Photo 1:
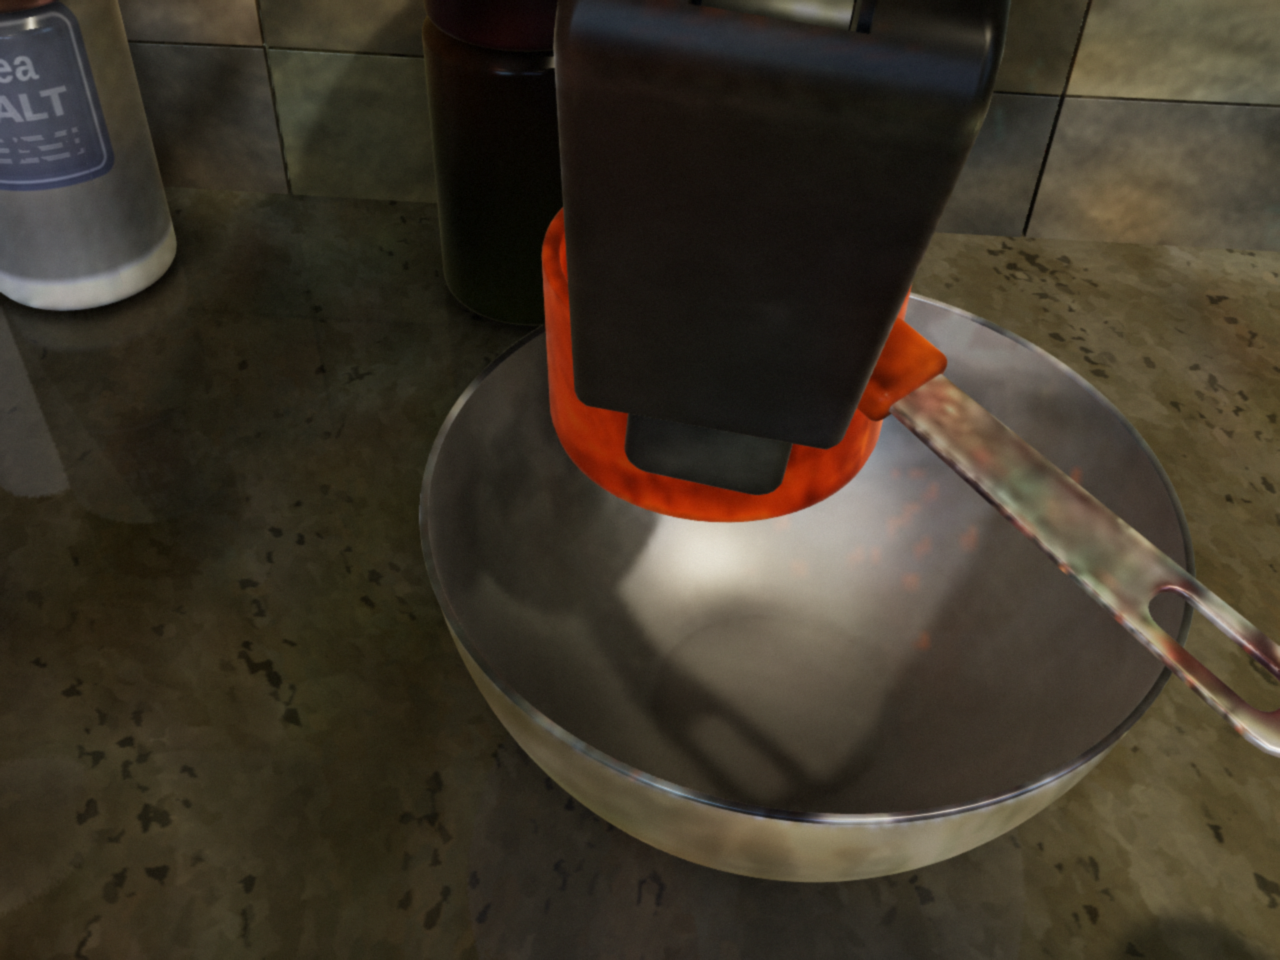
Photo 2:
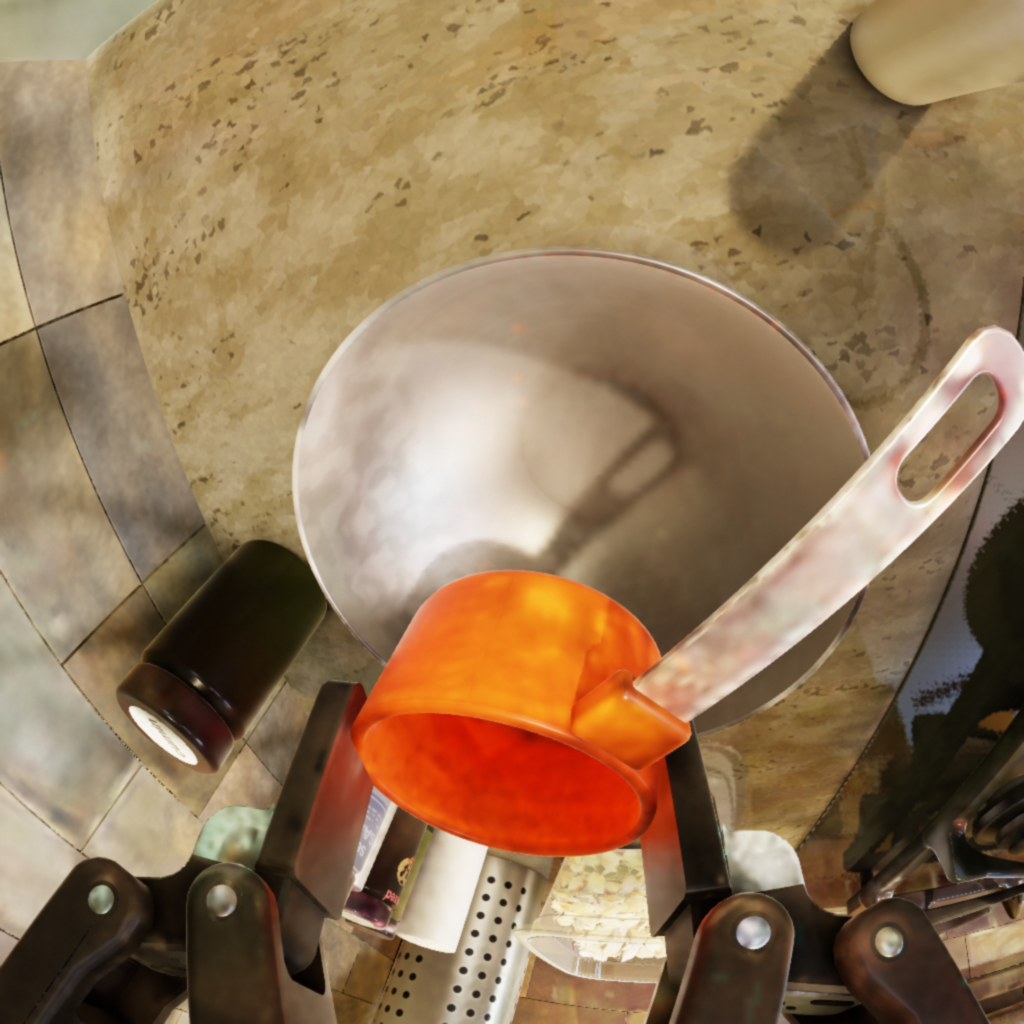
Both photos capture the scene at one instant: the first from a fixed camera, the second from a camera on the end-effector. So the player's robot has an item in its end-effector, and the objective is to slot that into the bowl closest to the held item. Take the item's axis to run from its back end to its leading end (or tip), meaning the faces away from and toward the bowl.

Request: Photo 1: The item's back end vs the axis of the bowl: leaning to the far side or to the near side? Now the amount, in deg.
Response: 1 degree to the far side
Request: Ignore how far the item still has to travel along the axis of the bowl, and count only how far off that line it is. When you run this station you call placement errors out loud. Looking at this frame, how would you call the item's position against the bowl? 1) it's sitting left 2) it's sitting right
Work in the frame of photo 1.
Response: 1
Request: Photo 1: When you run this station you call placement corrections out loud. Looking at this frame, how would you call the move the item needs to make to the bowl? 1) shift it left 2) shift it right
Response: 2
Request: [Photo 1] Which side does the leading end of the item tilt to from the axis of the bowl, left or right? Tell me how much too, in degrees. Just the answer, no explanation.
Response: 1 degree right
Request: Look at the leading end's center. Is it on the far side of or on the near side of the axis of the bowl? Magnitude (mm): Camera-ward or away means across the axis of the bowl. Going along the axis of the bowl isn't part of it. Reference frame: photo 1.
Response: 4.3 mm to the far side
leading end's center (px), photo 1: (713, 418)
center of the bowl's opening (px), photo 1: (802, 488)
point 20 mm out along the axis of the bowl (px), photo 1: (817, 392)
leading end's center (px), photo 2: (536, 660)
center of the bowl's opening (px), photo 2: (566, 579)
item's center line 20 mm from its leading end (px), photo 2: (512, 741)
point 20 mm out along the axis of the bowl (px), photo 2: (547, 654)
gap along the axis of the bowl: 8.6 mm
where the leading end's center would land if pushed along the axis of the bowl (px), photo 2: (544, 631)
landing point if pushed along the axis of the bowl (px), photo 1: (710, 458)
